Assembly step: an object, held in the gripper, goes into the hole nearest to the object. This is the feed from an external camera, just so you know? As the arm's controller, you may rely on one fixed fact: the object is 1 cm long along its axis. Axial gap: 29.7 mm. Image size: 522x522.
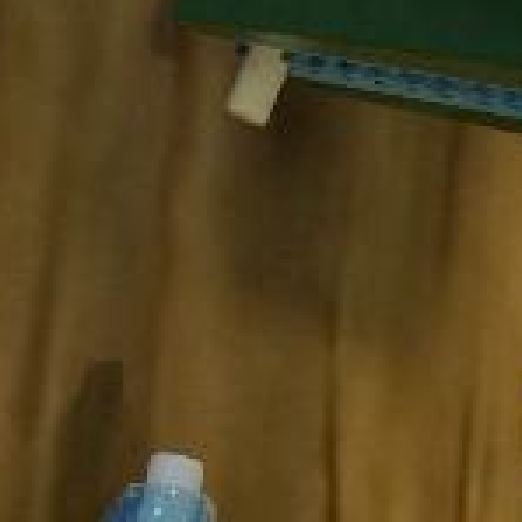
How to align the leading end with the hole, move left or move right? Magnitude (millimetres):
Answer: 0.1 mm left
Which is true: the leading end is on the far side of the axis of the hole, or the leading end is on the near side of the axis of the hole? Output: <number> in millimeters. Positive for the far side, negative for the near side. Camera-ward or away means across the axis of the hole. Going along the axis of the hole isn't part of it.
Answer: 1.2
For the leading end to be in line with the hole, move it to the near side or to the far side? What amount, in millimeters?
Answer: 1.2 mm to the near side
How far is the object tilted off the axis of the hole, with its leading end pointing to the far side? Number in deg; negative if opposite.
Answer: 14
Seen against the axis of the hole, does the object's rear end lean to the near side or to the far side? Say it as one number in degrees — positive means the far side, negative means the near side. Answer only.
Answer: -14
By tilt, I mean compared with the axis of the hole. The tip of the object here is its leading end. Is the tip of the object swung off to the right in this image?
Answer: No.
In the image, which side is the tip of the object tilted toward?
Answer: Left
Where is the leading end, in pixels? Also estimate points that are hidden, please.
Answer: [244, 117]
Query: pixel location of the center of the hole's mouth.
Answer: [177, 462]
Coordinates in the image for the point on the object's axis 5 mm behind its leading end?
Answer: [267, 60]
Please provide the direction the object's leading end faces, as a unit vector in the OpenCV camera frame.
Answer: [-0.38, 0.93, 0.03]
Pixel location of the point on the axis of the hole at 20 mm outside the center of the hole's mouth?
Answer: [223, 223]
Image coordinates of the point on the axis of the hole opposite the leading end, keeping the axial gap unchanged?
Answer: [244, 111]
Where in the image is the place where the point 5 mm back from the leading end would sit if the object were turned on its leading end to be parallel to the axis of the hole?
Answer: [255, 60]
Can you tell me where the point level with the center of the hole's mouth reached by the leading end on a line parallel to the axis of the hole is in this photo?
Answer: [178, 465]
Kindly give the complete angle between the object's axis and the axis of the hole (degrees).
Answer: 18
